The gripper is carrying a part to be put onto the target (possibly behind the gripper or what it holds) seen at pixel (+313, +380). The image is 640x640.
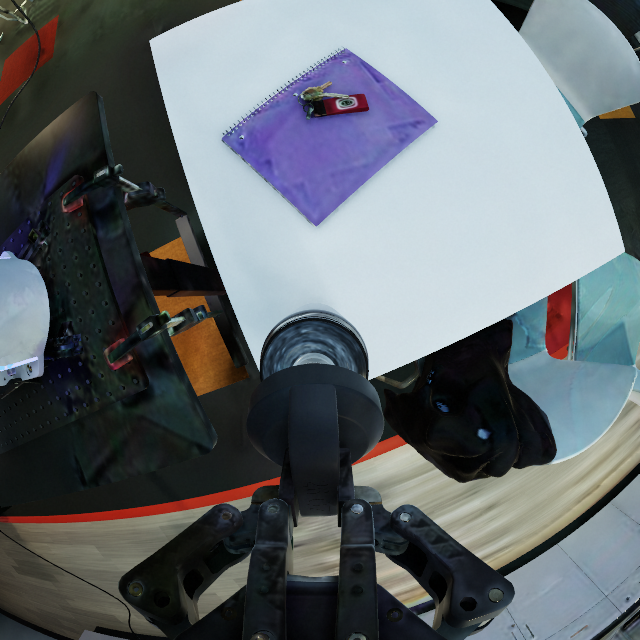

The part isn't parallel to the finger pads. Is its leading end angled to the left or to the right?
Left

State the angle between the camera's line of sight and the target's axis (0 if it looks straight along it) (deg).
15°

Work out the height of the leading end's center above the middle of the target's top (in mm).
24.0 mm

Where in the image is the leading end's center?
(314, 413)

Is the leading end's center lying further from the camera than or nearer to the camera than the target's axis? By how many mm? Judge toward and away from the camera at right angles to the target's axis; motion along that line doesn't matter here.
Further, 13.2 mm

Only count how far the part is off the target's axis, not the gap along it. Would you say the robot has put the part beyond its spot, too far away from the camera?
Yes

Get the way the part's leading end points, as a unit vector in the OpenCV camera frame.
[-0.03, -0.53, 0.85]

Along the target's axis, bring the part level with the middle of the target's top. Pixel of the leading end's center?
(315, 399)

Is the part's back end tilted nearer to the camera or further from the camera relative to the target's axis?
Further

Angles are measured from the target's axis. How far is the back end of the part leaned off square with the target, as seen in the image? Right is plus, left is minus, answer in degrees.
2°

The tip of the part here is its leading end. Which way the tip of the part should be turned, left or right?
It should be turned to the right.

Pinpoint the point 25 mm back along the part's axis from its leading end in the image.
(315, 448)
